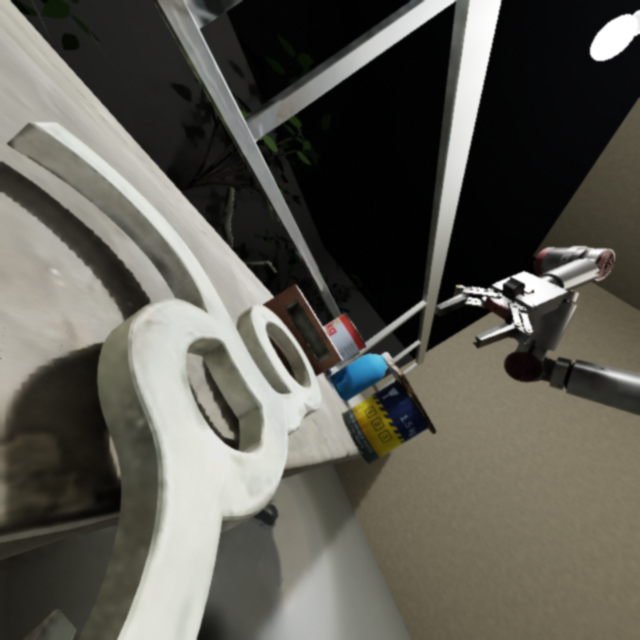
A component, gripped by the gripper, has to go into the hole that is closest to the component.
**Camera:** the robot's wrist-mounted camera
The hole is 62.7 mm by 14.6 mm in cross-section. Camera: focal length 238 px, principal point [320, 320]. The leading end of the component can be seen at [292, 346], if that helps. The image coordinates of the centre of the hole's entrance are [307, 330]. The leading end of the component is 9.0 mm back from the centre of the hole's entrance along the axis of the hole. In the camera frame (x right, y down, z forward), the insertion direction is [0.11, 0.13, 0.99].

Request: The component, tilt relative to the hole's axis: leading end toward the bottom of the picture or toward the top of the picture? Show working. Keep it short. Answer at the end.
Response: Leading end at [292, 346]
50 mm back along its center line: [279, 356]
If it were straight, that would be at [278, 344]
The difference has a component of 11.2 px toward the bottom of the picture
At about 1.24 px/mm, that's 11.2 / 1.24 = 9.0 mm
Its back end leans asin(9.0 / 50) = 10° that way, so its leading end points toward the top of the picture
=> up
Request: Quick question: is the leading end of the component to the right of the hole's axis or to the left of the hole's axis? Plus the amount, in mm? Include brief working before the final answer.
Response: Leading end at [292, 346], hole at [307, 330]
Gap along the axis ≈ 9.0 mm
Pushed straight in, it lands at [294, 346]
Its miss has a component of 12.3 px to the left
Scale that way ≈ 0.93 px/mm
Offset = 12.3 / 0.93 = 13.2 mm
=> left, 13.2 mm
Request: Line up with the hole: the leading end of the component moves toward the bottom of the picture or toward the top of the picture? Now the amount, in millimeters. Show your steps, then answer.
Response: Leading end at [292, 346], hole at [307, 330]
Gap along the axis ≈ 9.0 mm
Pushed straight in, it lands at [294, 346]
Its miss has a component of 15.8 px toward the bottom of the picture
Scale that way ≈ 0.95 px/mm
Offset = 15.8 / 0.95 = 16.6 mm
=> up, 16.6 mm
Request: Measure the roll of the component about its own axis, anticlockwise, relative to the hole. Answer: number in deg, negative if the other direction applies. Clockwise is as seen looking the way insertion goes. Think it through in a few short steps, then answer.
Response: Across its leading end, its midline runs from [286, 337] to [298, 355]
Matched to the hole, that would run from [286, 336] to [298, 355]
So it's rolled about 1° anticlockwise
=> 1
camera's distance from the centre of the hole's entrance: 25.3 cm
